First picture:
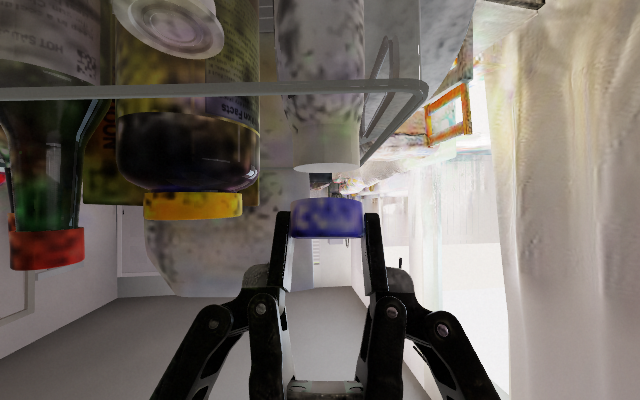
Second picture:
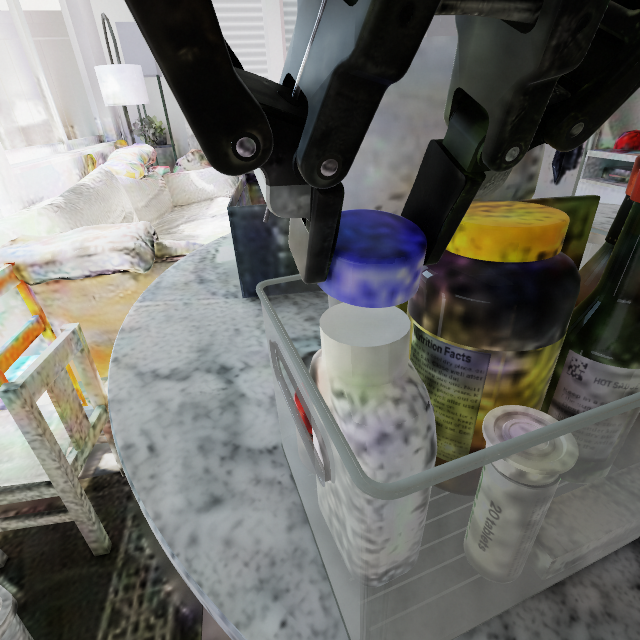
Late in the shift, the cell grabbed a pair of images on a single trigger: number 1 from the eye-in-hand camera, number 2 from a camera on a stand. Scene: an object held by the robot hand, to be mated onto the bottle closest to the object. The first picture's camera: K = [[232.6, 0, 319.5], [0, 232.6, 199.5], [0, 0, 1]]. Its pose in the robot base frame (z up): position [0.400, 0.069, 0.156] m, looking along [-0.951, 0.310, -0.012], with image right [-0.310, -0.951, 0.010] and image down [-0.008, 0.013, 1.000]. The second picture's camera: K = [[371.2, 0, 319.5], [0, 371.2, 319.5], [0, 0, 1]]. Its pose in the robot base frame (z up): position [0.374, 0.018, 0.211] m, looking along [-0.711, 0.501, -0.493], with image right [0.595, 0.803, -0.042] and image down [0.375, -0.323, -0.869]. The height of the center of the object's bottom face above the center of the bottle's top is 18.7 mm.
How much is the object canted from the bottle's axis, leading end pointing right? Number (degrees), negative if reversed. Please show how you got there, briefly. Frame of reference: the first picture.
Leading end at (326, 204)
10 mm back along its center line: (326, 223)
If it were straight, that would be at (326, 223)
The difference has a component of 0.1 px left
At about 1.91 px/mm, that's 0.1 / 1.91 = 0.1 mm
Its rear end leans asin(0.1 / 10) = 1° that way, so its leading end points right
So: 1
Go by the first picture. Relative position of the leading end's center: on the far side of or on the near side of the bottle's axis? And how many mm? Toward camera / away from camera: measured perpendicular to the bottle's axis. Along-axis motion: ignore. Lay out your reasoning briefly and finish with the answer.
The first picture: leading end at (326, 204), bottle at (326, 168)
The second picture: leading end at (365, 275), bottle at (364, 320)
Let g be the gap along the axis, d the offset away from the first picture's camera, and s the offset to the right in the first picture
s ≈ -0.1 mm
In the first picture it looks 18.5 mm out along the axis: 0.99 g + 0.14 d = 18.5
In the second picture it looks 0.0 mm across the axis (right is positive): -0.45 d - 0.89 s = 0.0
Solving: g = 18.7 mm, d = 0.2 mm
So: Far side, 0.2 mm
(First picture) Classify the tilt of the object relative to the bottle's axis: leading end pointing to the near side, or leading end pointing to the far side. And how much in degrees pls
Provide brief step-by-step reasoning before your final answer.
If it were straight, the object would be seen about 90° from end-on
It's seen about 80° from end-on
Its rear end leans 90 - 80 = 10° to the near side, so its leading end points to the far side
So: Far side, 10°
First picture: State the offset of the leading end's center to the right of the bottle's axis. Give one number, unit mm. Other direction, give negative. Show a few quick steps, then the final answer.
Leading end at (326, 204), bottle at (326, 168)
Gap along the axis ≈ 18.7 mm
Pushed straight on, it lands at (326, 168)
Its miss has a component of 0.1 px left
Scale that way ≈ 1.89 px/mm
Offset = 0.1 / 1.89 = 0.1 mm
So: -0.1
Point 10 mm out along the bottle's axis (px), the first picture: (326, 187)
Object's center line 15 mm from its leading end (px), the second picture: (370, 238)
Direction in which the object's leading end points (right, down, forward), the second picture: [-0.03, 0.77, 0.63]
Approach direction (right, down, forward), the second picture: [0.04, 0.87, 0.49]
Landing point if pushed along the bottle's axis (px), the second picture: (364, 320)
